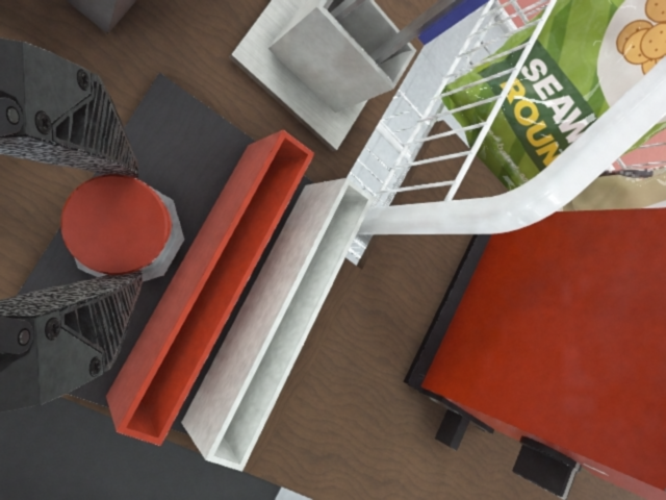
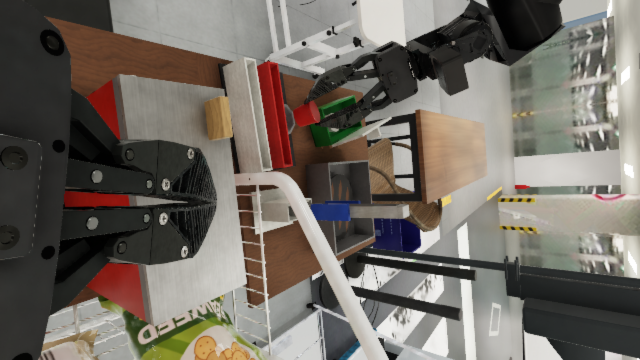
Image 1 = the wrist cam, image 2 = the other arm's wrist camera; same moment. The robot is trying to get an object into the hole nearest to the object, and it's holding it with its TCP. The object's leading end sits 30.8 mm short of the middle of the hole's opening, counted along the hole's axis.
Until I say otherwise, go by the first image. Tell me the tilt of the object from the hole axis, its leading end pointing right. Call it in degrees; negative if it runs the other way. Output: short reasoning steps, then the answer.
Leading end at [135, 224]
30 mm back along its center line: [117, 224]
If it were straight, that would be at [146, 223]
The difference has a component of 28.0 px left
At about 2.65 px/mm, that's 28.0 / 2.65 = 10.6 mm
Its back end leans asin(10.6 / 30) = 21° that way, so its leading end points right
Final answer: 21
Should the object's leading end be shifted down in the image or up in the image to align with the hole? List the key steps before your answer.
Leading end at [135, 224], hole at [128, 232]
Gap along the axis ≈ 30.8 mm
Pushed straight in, it lands at [127, 225]
Its miss has a component of 7.5 px up in the image
Scale that way ≈ 1.91 px/mm
Offset = 7.5 / 1.91 = 3.9 mm
Final answer: down
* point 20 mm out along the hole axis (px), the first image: [133, 232]
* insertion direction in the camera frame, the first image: [-0.51, -0.04, 0.86]
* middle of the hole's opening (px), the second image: [284, 119]
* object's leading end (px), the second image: [297, 118]
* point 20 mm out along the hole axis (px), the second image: [292, 117]
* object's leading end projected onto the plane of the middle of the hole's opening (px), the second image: [285, 120]
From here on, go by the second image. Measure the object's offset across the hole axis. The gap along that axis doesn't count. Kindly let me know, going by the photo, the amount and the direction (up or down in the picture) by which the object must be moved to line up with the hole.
Up, 3.5 mm
